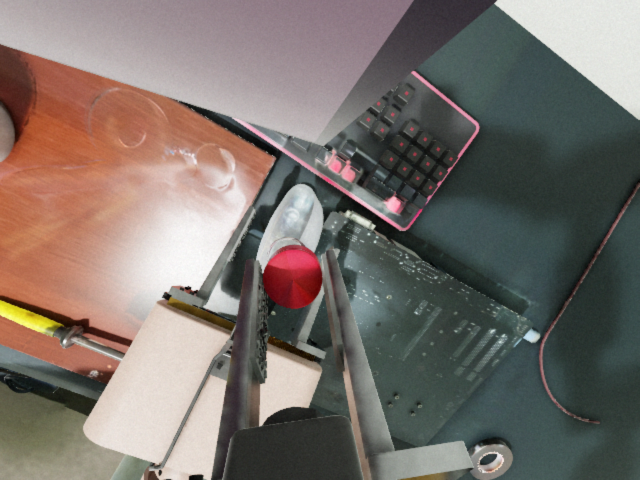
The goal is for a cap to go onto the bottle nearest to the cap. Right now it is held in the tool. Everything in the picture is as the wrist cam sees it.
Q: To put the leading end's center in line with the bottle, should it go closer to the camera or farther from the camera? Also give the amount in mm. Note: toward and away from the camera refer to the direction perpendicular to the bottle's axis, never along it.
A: Farther, 5 mm

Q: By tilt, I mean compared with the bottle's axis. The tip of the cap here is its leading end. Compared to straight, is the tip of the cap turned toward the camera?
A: No

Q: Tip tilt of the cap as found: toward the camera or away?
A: As found, the tip is tilted 8° away from the camera.

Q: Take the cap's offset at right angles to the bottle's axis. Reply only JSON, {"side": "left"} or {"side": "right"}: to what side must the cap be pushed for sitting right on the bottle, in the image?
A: {"side": "left"}
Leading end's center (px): [294, 272]
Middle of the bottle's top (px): [287, 265]
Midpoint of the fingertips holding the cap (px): [293, 272]
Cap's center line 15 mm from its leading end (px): [293, 278]
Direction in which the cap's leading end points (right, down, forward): [-0.06, -0.11, 0.99]
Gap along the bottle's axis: 25 mm
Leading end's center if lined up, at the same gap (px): [285, 280]
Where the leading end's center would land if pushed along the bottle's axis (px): [294, 258]
